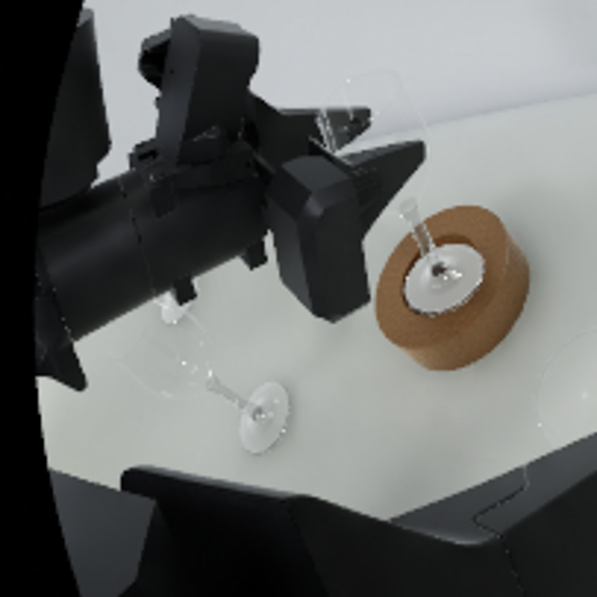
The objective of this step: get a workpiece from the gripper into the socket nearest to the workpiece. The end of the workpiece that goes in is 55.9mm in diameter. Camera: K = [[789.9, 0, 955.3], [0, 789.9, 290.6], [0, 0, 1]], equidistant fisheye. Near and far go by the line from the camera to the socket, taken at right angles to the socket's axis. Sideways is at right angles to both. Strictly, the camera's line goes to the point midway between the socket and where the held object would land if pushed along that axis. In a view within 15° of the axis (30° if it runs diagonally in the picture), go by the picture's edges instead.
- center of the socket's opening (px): (438, 273)
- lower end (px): (444, 280)
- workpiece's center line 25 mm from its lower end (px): (430, 252)
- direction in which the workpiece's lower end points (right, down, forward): [-0.10, 0.63, 0.77]
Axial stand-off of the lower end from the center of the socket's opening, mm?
Hard to tell at this size: probably 0 to 27 mm. A closer look would help.
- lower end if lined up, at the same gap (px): (434, 269)
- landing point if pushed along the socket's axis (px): (448, 284)
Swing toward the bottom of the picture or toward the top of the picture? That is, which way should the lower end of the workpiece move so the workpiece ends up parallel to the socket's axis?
up
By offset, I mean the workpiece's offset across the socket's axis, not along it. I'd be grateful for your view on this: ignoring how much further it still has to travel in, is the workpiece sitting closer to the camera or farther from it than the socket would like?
closer
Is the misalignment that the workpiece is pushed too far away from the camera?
No
